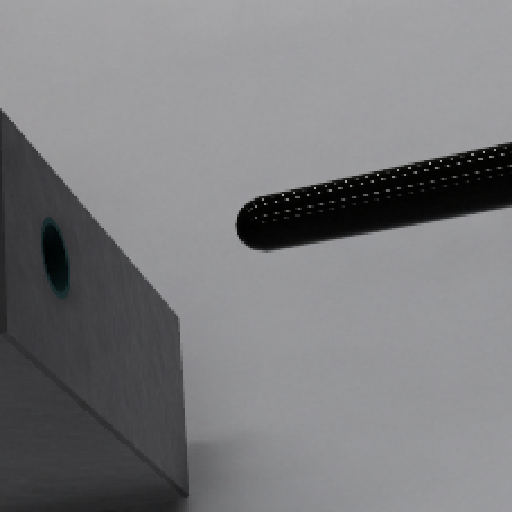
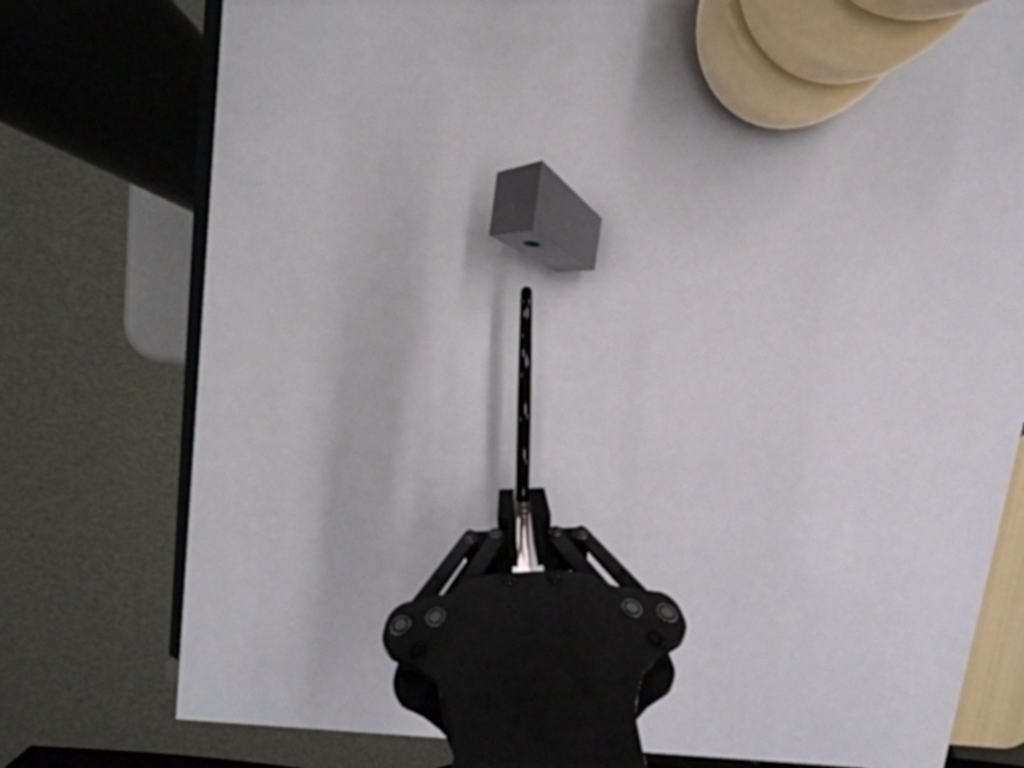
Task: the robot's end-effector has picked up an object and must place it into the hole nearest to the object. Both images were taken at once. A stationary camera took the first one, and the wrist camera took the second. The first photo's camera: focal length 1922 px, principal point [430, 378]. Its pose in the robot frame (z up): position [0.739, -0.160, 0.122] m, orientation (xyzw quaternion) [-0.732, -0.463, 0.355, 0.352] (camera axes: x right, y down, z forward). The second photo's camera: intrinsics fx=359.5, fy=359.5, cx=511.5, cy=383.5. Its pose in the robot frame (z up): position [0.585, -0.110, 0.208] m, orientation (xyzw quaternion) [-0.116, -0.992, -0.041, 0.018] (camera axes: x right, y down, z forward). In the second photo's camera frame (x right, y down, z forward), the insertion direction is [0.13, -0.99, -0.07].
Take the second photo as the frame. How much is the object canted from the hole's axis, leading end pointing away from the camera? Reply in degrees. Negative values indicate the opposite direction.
-1
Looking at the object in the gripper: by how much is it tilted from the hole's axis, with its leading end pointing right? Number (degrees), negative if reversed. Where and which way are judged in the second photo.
-7
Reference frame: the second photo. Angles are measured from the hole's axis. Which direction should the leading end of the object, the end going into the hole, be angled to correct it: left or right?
right
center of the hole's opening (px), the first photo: [55, 258]
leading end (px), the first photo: [236, 230]
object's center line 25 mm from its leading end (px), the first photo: [481, 180]
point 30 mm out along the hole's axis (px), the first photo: [345, 210]
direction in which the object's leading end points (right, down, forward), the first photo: [-0.98, 0.20, 0.02]
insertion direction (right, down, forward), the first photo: [-0.98, 0.15, 0.13]
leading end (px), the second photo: [526, 286]
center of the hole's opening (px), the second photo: [531, 244]
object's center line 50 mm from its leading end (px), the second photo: [524, 395]
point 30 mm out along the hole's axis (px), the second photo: [522, 310]
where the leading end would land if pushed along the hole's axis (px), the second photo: [532, 244]
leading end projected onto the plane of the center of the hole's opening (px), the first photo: [57, 259]
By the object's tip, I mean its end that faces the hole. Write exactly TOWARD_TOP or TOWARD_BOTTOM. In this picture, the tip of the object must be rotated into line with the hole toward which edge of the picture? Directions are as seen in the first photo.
TOWARD_TOP
